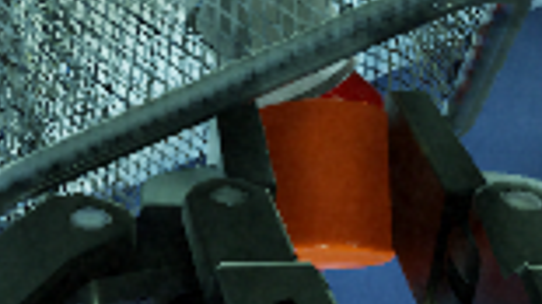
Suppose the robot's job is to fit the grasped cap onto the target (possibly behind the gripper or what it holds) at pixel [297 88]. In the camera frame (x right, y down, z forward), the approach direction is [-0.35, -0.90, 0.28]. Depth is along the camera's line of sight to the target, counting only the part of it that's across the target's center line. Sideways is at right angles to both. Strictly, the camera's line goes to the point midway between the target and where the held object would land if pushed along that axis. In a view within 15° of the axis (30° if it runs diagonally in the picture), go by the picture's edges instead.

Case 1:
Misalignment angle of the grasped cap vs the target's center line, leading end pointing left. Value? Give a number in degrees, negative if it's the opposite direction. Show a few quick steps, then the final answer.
Leading end at (311, 121)
20 mm back along its center line: (314, 231)
If it were straight, that would be at (358, 221)
The difference has a component of 43.8 px left
At about 5.86 px/mm, that's 43.8 / 5.86 = 7.5 mm
Its tail end leans asin(7.5 / 20) = 22° that way, so its leading end points right
=> -22
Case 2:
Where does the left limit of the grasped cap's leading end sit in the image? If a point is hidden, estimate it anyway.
(236, 127)
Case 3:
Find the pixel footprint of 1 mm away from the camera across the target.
1.7
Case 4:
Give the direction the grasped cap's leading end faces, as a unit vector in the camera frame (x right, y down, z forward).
[0.02, -0.98, 0.21]
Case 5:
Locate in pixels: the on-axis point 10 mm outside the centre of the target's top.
(320, 137)
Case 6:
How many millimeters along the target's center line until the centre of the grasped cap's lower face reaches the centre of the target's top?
6.2 mm
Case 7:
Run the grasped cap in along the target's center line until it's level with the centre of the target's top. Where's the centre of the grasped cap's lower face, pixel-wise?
(297, 91)
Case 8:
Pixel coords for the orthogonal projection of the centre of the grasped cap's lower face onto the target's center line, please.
(311, 118)
